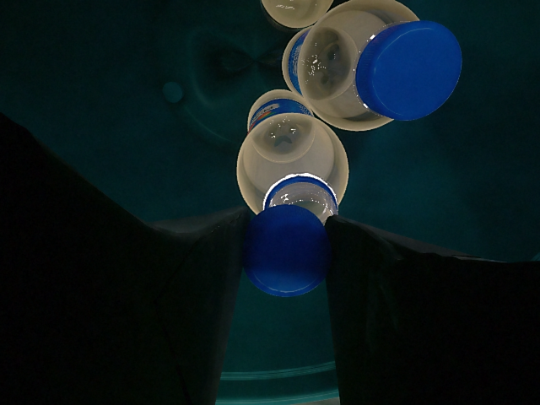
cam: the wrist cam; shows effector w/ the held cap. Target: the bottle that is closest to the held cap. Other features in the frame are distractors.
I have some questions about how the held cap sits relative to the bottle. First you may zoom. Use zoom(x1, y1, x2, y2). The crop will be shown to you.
zoom(230, 160, 400, 330)
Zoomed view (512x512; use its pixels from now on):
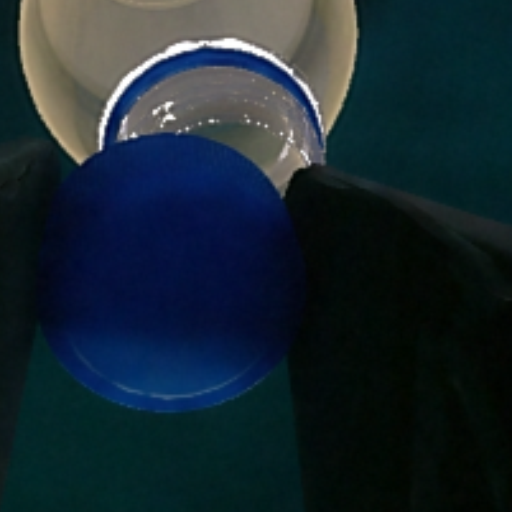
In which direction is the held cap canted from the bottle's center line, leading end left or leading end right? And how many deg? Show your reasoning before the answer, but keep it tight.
Leading end at (166, 249)
10 mm back along its center line: (169, 292)
If it were straight, that would be at (171, 298)
The difference has a component of 0.4 px left
At about 9.03 px/mm, that's 0.4 / 9.03 = 0.0 mm
Its rear end leans asin(0.0 / 10) = 0° that way
So: 0 degrees
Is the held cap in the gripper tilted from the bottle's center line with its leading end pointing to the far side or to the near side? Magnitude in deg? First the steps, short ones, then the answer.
If it were straight, the held cap would be seen about 33° from end-on
It's seen about 29° from end-on
Its rear end leans 33 - 29 = 4° to the near side, so its leading end points to the far side
So: 4 degrees to the far side
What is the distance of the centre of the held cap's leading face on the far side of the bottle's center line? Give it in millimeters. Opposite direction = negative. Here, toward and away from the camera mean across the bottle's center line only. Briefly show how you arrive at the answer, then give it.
Leading end at (166, 249), bottle at (224, 202)
Gap along the axis ≈ 5.7 mm
Pushed straight on, it lands at (163, 224)
Its miss has a component of 11.8 px to the far side
Scale that way ≈ 6.81 px/mm
Offset = 11.8 / 6.81 = 1.7 mm
So: 1.7
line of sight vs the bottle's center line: 31 degrees
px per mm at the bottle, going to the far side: 6.9
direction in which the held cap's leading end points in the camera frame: [0.01, -0.36, 0.93]
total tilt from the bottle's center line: 5 degrees
